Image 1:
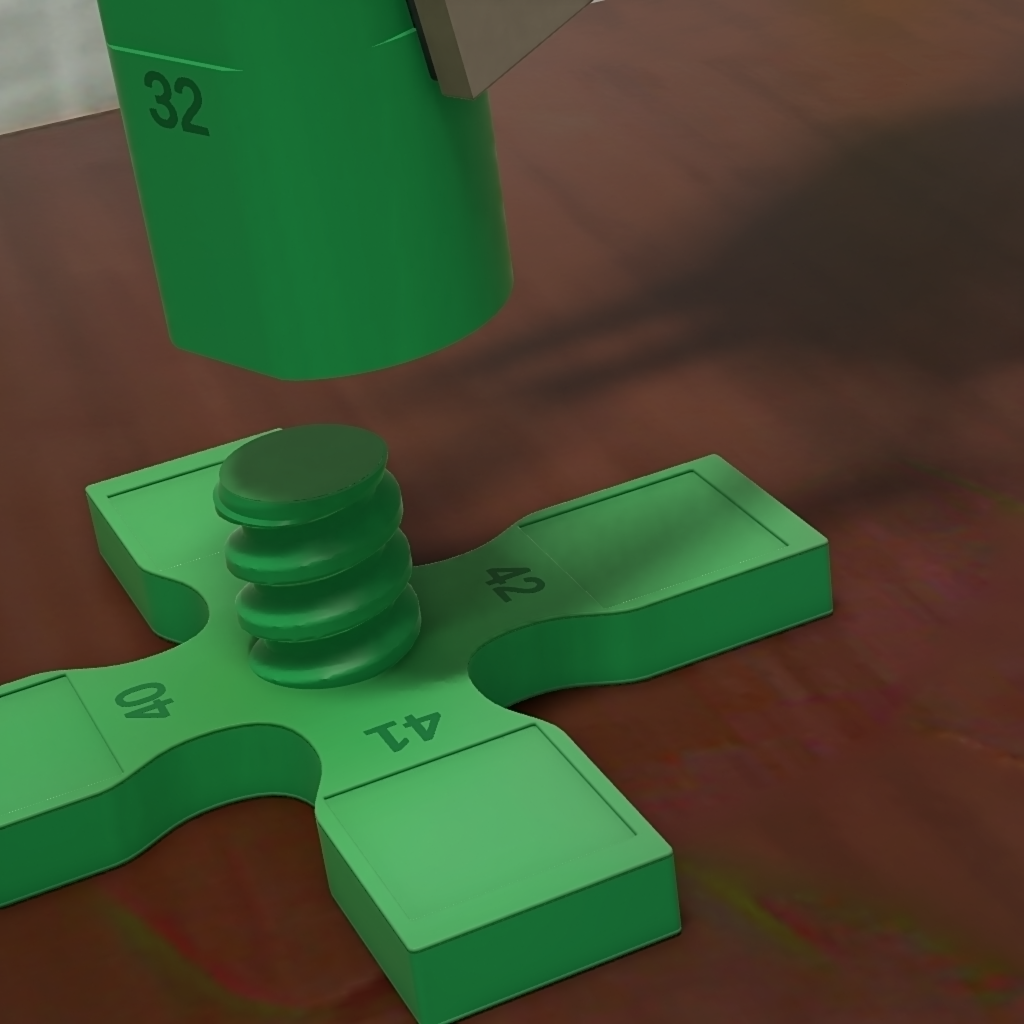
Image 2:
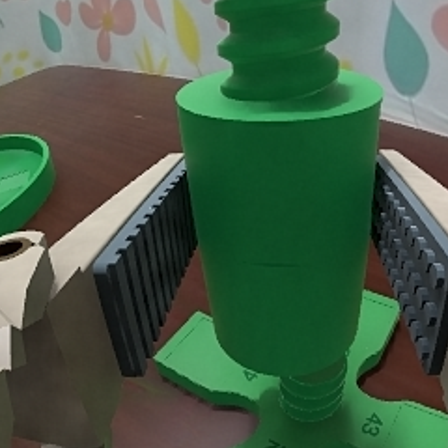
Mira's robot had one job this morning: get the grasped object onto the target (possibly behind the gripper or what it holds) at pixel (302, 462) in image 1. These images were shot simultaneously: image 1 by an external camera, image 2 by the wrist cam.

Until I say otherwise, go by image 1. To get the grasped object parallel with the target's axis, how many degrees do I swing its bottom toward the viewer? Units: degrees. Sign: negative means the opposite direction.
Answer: 2

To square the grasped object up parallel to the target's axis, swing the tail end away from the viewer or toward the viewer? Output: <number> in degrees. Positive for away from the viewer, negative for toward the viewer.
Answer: 2
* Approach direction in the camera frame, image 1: [0.12, 0.87, 0.47]
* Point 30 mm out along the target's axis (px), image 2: (317, 294)

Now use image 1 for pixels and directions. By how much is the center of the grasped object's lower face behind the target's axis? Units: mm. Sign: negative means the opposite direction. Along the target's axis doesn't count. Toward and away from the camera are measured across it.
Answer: -5

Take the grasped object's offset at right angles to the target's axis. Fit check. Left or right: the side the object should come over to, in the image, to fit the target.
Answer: Left

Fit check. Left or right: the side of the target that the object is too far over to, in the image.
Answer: Right
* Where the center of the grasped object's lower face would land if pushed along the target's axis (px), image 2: (286, 363)
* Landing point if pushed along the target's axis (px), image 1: (369, 467)
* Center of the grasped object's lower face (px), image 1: (340, 299)
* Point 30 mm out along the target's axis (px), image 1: (262, 242)
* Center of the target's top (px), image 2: (312, 357)
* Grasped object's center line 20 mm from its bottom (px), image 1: (313, 144)
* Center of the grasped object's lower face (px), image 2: (286, 318)
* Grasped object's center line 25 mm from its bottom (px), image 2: (284, 250)

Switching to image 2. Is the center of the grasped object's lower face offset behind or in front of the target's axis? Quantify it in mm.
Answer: 3 mm in front

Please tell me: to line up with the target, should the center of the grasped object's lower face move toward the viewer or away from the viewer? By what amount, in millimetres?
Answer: 3 mm away
